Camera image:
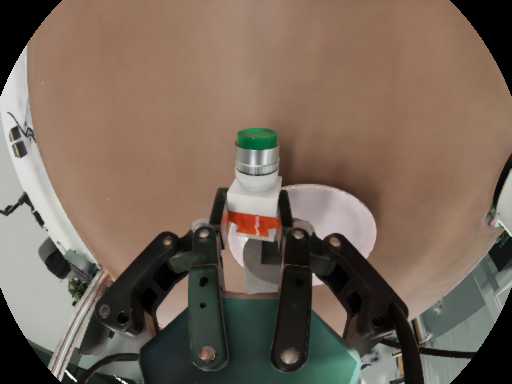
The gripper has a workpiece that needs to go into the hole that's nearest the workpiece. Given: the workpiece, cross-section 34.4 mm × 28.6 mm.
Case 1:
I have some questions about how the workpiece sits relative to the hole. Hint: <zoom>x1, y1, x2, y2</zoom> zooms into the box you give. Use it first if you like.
<zoom>100, 70, 340, 310</zoom>
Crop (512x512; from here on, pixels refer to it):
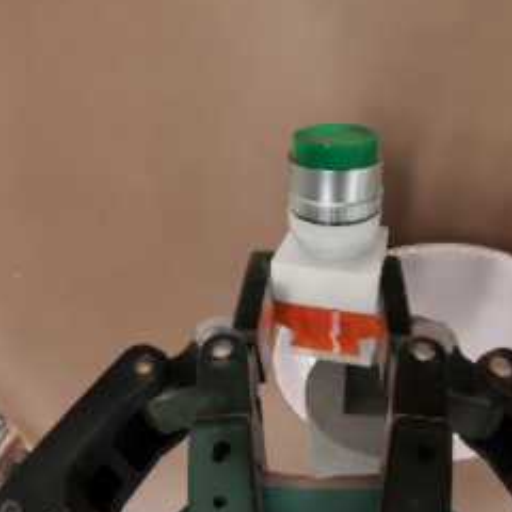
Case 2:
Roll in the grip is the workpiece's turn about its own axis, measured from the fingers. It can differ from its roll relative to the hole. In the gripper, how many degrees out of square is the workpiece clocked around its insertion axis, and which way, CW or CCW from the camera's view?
11.3° CW
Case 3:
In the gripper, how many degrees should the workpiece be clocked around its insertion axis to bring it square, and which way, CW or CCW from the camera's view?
11.3° CCW
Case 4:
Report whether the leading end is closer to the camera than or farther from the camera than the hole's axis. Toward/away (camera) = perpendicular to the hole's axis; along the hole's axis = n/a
closer
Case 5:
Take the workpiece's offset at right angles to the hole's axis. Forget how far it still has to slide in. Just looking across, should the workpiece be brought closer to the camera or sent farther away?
farther away
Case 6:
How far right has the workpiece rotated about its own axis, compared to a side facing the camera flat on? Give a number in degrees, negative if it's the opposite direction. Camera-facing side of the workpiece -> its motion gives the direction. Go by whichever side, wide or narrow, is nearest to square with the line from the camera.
-10.9
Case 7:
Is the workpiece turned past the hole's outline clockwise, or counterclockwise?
clockwise
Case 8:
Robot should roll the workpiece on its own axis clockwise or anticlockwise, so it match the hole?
anticlockwise
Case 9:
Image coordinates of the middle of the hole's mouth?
(384,388)
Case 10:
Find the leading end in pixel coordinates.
(332,351)
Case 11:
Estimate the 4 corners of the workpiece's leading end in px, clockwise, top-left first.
(297,336), (373,347), (370,367), (290,354)
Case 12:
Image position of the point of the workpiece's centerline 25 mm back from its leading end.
(333,300)
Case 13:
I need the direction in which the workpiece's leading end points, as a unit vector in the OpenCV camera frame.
[-0.01, 0.83, 0.56]
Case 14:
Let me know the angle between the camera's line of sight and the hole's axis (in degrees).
38.9
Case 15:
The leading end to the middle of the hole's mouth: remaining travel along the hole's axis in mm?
30 mm
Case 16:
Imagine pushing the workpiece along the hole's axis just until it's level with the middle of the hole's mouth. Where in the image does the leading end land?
(331,398)
